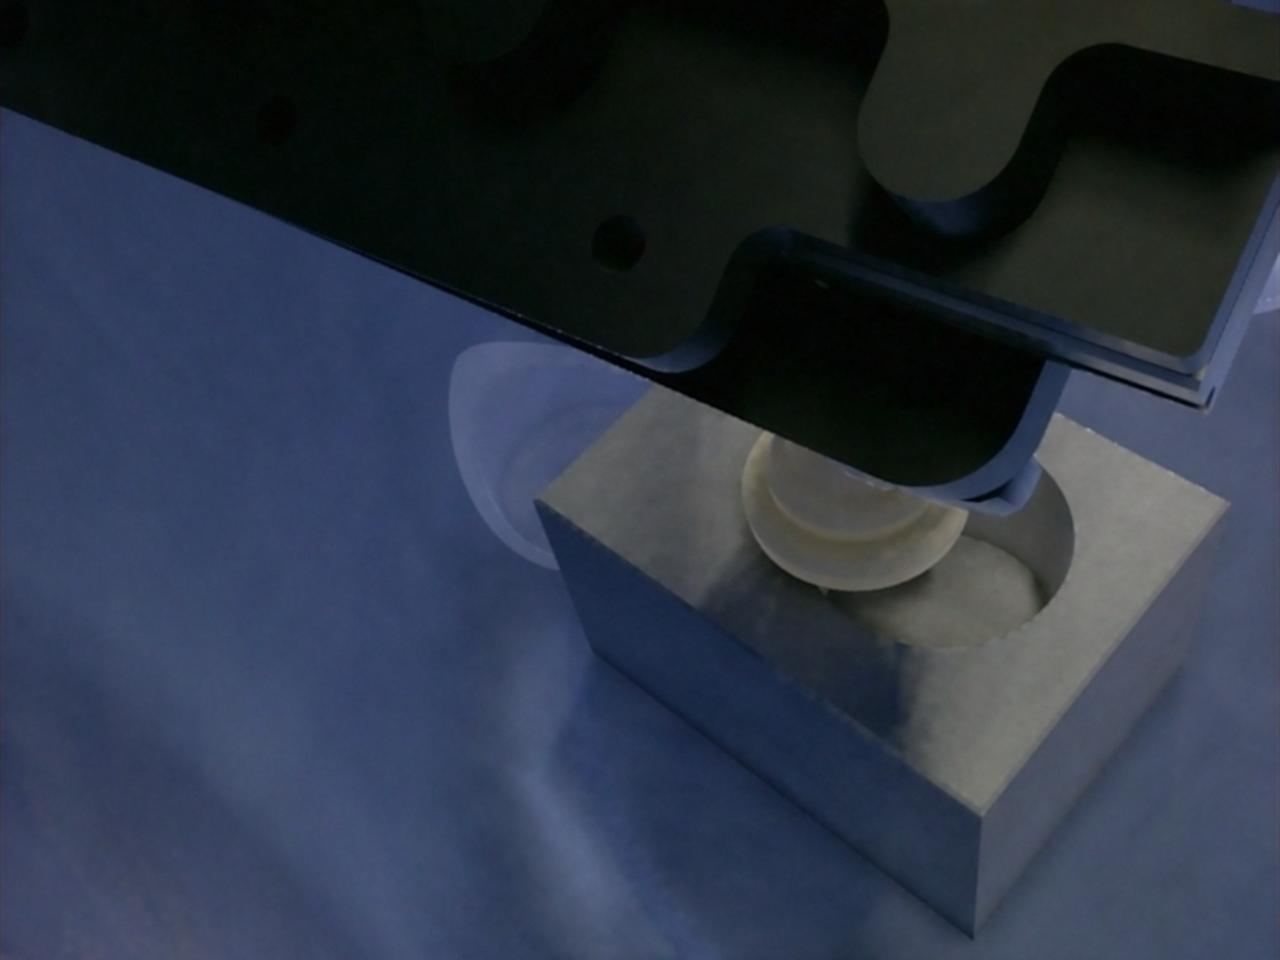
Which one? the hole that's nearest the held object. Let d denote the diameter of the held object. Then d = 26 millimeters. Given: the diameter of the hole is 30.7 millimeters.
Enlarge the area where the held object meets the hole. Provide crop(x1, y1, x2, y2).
crop(530, 170, 1180, 820)
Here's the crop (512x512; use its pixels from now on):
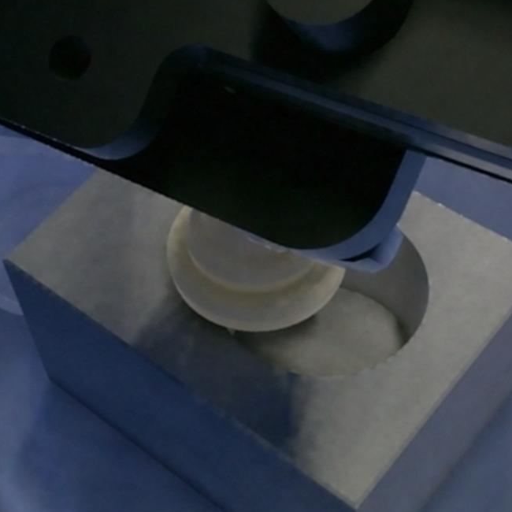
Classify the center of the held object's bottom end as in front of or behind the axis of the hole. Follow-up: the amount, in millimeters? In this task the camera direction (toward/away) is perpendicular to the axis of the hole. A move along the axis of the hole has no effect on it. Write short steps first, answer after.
Leading end at [257, 257], hole at [320, 284]
Gap along the axis ≈ 3.6 mm
Pushed straight in, it lands at [258, 271]
Its miss has a component of 15.1 px away from the viewer
Scale that way ≈ 5.59 px/mm
Offset = 15.1 / 5.59 = 2.7 mm
=> Behind, 2.7 mm
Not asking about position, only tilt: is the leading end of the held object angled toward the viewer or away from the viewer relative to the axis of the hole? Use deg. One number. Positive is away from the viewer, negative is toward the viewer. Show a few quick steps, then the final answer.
If it were straight, the held object would be seen about 35° from end-on
It's seen about 34° from end-on
Its back end leans 35 - 34 = 1° toward the viewer, so its leading end points away from the viewer
=> 1
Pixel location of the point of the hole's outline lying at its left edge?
[215, 287]
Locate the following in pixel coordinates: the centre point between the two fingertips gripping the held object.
[283, 133]
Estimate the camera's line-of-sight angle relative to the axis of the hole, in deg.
34°
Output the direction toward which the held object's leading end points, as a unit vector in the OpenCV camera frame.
[0.17, 0.57, 0.80]
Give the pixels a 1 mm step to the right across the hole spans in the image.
7.0
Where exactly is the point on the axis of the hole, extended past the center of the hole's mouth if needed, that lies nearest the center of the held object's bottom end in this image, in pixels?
[320, 270]
